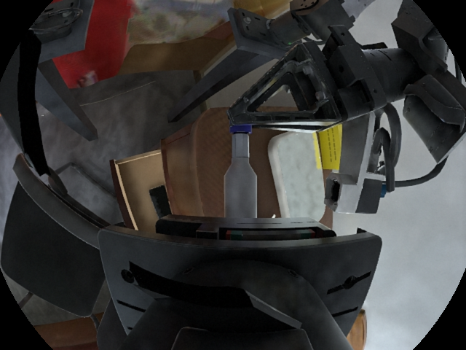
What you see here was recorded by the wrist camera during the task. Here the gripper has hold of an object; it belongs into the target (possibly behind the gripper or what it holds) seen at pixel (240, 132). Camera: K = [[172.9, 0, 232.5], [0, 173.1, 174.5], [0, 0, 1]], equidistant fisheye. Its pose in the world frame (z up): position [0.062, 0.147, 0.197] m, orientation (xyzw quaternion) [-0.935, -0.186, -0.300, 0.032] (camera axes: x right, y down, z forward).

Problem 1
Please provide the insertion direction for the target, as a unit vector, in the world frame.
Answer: [-0.43, 0.90, 0.04]
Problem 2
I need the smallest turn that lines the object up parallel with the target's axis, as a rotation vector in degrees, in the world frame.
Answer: [6, 3, 5]
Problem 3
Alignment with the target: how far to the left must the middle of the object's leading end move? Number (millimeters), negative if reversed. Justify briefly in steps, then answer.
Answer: Leading end at [240, 135], target at [240, 132]
Gap along the axis ≈ 2.0 mm
Pushed straight in, it lands at [240, 133]
Its miss has a component of 0.2 px to the left
Scale that way ≈ 1.24 px/mm
Offset = 0.2 / 1.24 = 0.2 mm
Answer: -0.2
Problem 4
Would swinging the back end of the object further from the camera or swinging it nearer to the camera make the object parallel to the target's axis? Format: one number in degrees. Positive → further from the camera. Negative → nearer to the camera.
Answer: 8
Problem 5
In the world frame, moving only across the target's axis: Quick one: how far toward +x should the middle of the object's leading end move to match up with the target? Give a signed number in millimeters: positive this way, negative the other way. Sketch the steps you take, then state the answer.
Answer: Move to the right ≈ 0.2 mm, along [0.73, 0.32, 0.61]
Move further from the camera ≈ -1.5 mm, along [0.54, 0.29, -0.79]
x: 0.2 × 0.73 + -1.5 × 0.54 = -0.7 mm
Answer: -0.7
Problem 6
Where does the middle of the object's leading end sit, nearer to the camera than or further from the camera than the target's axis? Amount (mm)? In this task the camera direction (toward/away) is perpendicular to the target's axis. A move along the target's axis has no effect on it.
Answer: Unclear from this view: somewhere between 3.0 mm nearer and 23.0 mm further. I'd look again from closer, or from another side.
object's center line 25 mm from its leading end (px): [240, 166]
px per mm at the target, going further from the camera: 0.2
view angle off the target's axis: 83 degrees
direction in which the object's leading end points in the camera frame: [-0.01, -1.00, 0.03]
